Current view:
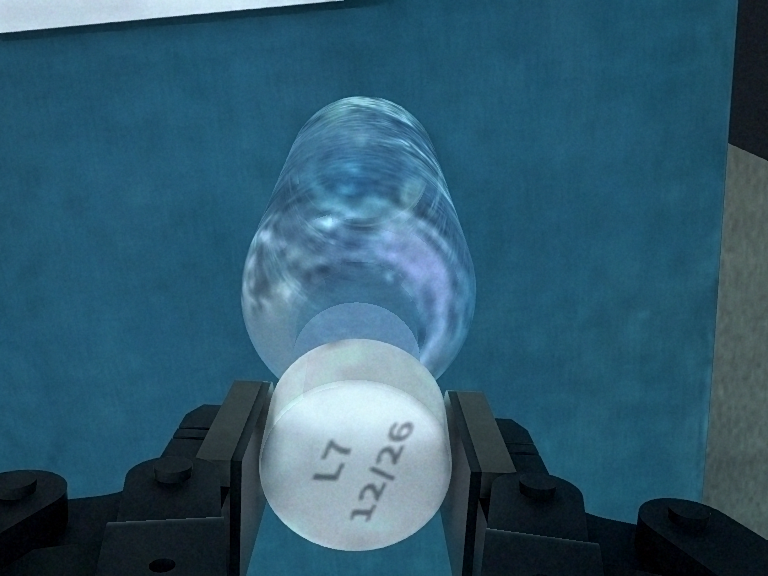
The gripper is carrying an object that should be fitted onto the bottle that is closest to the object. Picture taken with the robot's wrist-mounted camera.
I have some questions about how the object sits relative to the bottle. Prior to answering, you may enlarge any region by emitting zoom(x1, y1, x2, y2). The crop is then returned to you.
zoom(160, 220, 480, 540)
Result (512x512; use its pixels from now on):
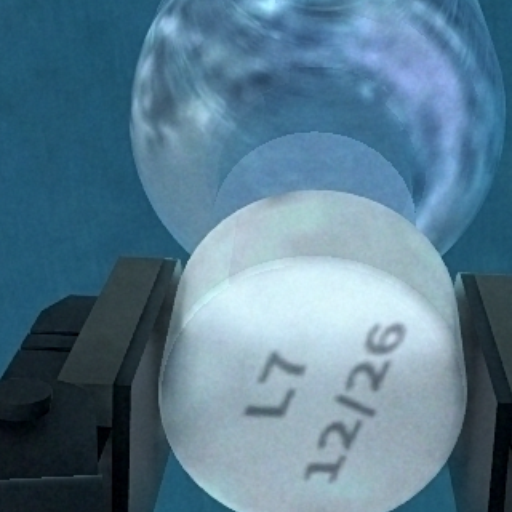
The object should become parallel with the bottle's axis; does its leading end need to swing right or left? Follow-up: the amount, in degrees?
0 deg
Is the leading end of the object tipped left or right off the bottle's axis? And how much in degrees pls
0 deg
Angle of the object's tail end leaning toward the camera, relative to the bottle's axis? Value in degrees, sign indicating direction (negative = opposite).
+1
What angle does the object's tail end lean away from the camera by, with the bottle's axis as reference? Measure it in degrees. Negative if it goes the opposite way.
-1
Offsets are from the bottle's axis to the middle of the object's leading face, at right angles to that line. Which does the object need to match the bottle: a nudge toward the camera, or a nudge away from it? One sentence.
It needs a nudge toward the camera.
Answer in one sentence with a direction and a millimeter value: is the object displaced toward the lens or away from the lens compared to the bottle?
It is displaced 2 mm away from the lens.
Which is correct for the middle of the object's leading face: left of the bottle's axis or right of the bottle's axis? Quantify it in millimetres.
0 mm
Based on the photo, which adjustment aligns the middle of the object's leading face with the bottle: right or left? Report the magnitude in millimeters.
0 mm
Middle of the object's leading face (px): [316, 319]
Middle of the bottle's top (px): [314, 227]
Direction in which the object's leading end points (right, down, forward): [-0.02, -0.32, 0.95]
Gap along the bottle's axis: 20 mm
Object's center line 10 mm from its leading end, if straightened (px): [315, 365]
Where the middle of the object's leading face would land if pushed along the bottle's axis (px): [316, 241]
